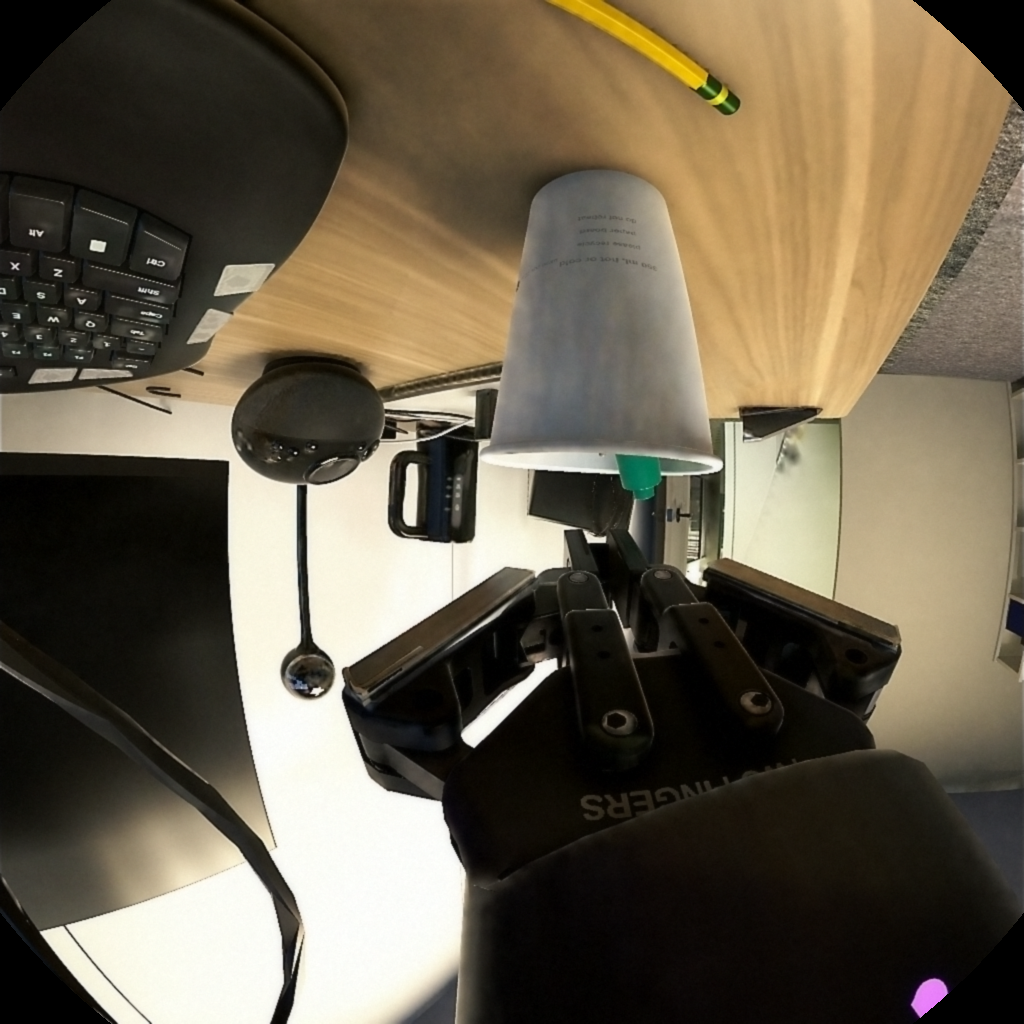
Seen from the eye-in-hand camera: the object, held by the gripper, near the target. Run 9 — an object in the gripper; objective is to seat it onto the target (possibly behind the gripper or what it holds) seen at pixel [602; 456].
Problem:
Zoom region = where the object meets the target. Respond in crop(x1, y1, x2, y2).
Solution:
crop(490, 420, 670, 600)
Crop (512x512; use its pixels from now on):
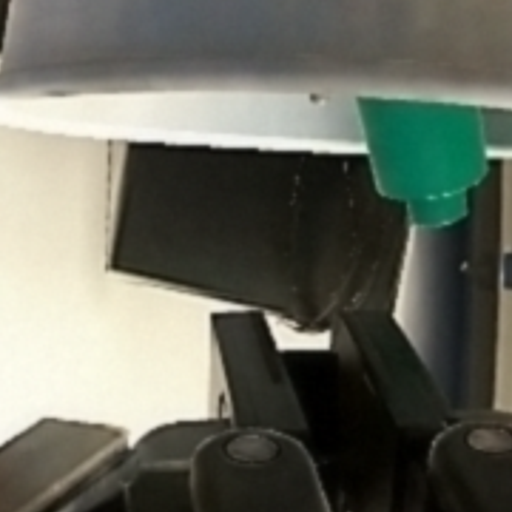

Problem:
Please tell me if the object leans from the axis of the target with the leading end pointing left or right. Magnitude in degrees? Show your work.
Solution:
Leading end at (296, 351)
10 mm back along its center line: (297, 427)
If it were straight, that would be at (293, 426)
The difference has a component of 4.1 px right
At about 7.57 px/mm, that's 4.1 / 7.57 = 0.5 mm
Its back end leans asin(0.5 / 10) = 3° that way, so its leading end points left
So: Left, 3°

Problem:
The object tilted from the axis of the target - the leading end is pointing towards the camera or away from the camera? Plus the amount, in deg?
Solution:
Away, 4°

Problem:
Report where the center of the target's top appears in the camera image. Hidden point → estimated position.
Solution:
(319, 104)

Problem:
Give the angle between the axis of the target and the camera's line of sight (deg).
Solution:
85°

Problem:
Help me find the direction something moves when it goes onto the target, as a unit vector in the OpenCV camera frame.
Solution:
[0.03, -1.00, -0.04]

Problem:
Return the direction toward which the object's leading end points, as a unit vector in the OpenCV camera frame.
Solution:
[-0.02, -1.00, 0.04]

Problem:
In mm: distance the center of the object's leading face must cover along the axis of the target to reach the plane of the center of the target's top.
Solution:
32.5 mm

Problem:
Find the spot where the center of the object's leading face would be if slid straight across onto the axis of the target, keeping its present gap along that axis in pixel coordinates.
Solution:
(312, 350)

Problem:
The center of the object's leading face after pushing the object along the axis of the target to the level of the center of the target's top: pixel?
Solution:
(303, 103)
